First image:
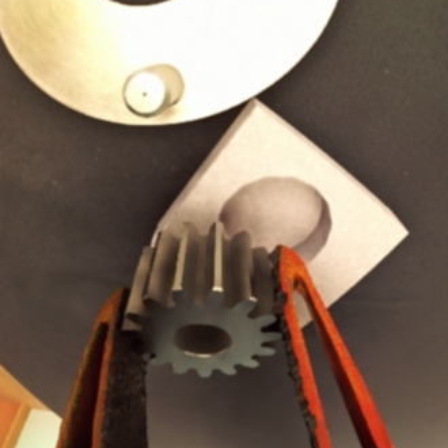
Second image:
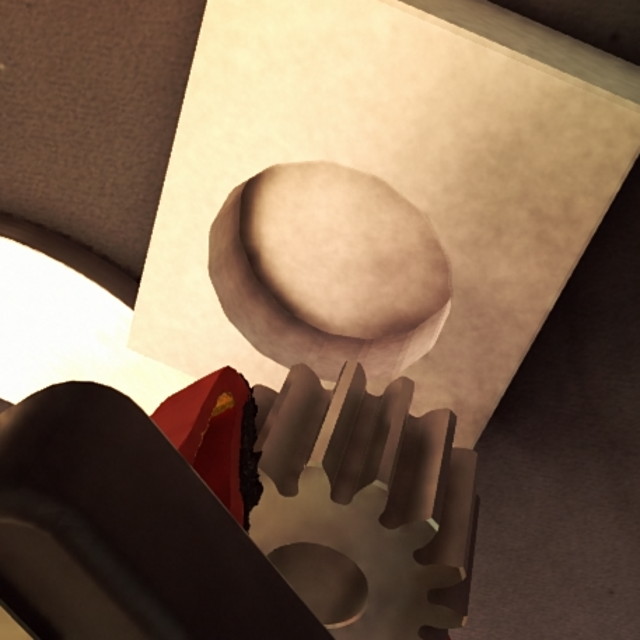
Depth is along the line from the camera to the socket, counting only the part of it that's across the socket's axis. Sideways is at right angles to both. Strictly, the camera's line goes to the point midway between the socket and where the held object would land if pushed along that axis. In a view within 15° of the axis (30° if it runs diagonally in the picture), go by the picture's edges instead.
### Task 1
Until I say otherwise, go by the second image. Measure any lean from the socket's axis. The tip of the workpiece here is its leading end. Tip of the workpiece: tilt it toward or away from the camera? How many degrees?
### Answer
Toward, 4°

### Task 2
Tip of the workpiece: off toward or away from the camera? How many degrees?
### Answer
Away, 4°

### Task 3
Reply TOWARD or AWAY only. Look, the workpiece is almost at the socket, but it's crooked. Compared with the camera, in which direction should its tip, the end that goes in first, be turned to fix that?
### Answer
TOWARD

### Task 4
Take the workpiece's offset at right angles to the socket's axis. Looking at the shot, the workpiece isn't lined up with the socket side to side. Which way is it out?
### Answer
Right

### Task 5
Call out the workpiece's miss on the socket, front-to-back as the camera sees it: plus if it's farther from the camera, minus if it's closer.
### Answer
+17.0 mm

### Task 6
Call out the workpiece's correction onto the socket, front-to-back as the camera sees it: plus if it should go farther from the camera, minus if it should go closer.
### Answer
-17.0 mm

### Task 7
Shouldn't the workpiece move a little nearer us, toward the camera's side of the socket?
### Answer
Yes

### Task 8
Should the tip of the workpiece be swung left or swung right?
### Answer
It should be swung right.

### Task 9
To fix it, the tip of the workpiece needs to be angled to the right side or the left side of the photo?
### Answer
It needs to be angled to the right side.
